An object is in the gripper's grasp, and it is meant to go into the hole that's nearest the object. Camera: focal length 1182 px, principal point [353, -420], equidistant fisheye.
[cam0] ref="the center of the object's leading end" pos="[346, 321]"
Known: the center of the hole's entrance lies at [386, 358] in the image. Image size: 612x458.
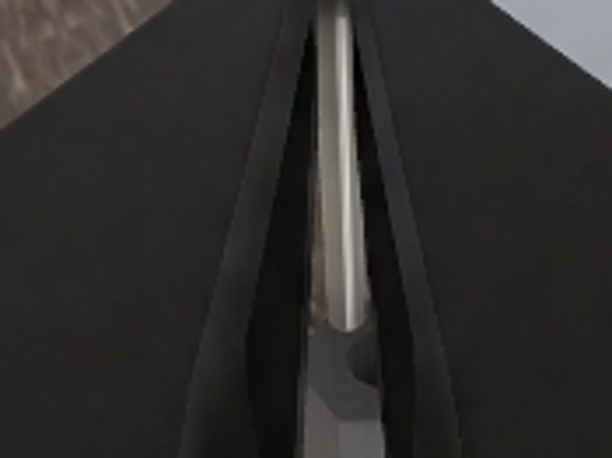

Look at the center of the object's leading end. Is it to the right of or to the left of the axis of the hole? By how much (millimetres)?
left, 5 mm
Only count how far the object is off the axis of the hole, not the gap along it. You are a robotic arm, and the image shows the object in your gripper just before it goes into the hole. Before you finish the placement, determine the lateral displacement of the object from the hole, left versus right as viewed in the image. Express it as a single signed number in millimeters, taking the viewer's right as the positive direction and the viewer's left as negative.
-5 mm
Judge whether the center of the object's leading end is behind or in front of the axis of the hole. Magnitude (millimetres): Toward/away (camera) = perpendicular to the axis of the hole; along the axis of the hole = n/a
behind, 3 mm
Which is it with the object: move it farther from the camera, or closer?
Move it closer to the camera, 3 mm.
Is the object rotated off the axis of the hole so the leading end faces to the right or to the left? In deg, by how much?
right, 1°
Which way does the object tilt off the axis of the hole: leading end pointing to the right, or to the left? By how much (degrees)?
right, 1°
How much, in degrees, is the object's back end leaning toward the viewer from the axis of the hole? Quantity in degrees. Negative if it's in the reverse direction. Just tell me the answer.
0
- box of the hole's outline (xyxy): [346, 329, 425, 388]
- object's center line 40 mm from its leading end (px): [337, 85]
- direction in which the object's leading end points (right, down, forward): [0.02, 0.97, 0.26]
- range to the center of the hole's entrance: 15.7 cm
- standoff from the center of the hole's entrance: 5 mm
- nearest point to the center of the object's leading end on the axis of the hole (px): [386, 336]
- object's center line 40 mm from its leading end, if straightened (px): [342, 85]
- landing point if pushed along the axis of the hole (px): [347, 343]
